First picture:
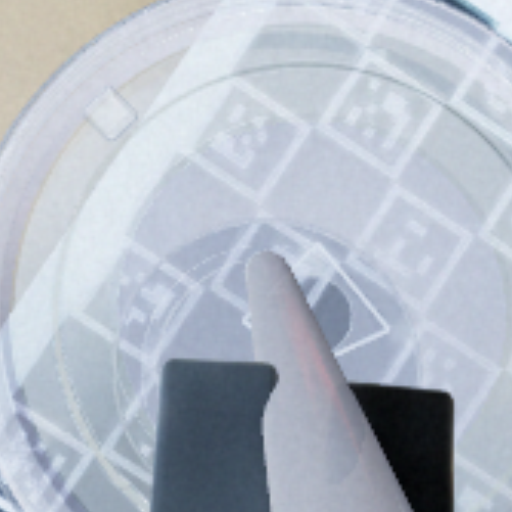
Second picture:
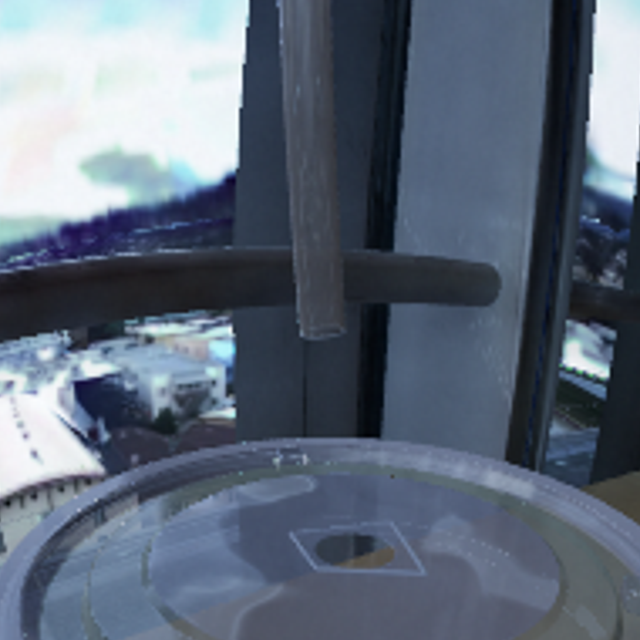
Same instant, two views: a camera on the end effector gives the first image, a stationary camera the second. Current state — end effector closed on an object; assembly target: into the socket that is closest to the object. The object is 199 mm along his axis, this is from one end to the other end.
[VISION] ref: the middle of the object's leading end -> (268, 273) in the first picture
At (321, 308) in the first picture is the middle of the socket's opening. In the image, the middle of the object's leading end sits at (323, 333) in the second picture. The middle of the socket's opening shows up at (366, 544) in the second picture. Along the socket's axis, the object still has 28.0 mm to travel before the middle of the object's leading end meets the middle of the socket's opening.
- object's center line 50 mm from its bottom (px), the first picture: (276, 301)
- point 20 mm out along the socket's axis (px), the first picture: (329, 294)
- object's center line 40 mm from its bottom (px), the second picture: (305, 31)
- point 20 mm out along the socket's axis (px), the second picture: (372, 401)
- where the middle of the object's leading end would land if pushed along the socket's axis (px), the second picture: (319, 527)
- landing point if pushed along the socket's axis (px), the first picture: (262, 295)
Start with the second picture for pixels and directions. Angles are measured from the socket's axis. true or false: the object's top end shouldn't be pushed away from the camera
false
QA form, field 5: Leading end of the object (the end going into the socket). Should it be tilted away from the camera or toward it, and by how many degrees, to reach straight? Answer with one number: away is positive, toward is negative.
-8°
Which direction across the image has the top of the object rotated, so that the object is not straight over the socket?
Left
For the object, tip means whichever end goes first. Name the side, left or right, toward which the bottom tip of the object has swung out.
right
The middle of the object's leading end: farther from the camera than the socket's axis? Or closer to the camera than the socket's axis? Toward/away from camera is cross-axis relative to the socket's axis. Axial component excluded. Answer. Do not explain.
farther
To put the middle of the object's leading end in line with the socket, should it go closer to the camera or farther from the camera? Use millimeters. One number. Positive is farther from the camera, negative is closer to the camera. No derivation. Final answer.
-6
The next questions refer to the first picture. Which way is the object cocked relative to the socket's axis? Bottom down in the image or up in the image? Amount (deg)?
up, 10°
